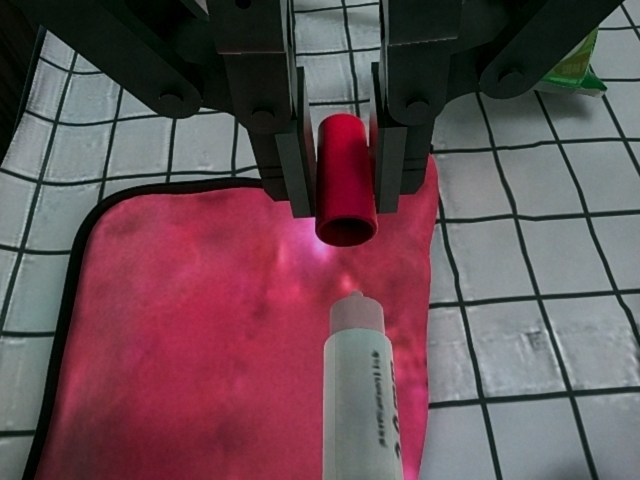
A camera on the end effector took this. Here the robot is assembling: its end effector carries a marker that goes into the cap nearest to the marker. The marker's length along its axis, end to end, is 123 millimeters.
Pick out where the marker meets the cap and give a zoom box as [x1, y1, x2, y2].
[180, 120, 520, 460]
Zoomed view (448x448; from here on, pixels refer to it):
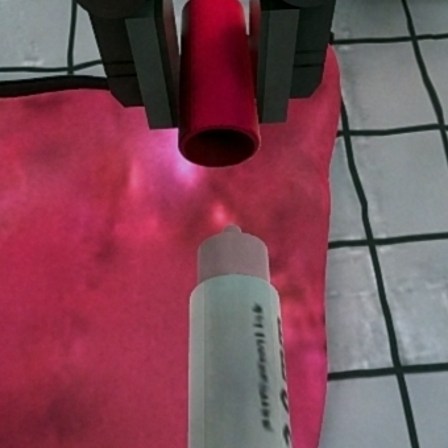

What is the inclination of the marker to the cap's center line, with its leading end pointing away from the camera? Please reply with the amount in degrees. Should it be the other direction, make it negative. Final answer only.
12

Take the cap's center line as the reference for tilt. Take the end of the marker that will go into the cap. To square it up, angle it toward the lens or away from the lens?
Toward the lens

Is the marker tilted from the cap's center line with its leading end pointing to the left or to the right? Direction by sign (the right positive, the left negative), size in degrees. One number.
1

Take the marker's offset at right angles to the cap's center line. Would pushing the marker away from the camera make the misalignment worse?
No
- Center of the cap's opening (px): (219, 148)
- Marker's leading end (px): (231, 226)
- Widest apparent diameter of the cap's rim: 70 px
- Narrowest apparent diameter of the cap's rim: 37 px
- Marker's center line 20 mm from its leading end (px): (235, 322)
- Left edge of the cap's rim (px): (184, 150)
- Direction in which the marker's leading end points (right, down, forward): [0.01, -0.73, 0.68]
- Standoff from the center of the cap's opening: 18 mm
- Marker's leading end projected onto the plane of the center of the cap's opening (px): (226, 145)
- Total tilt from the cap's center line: 12°
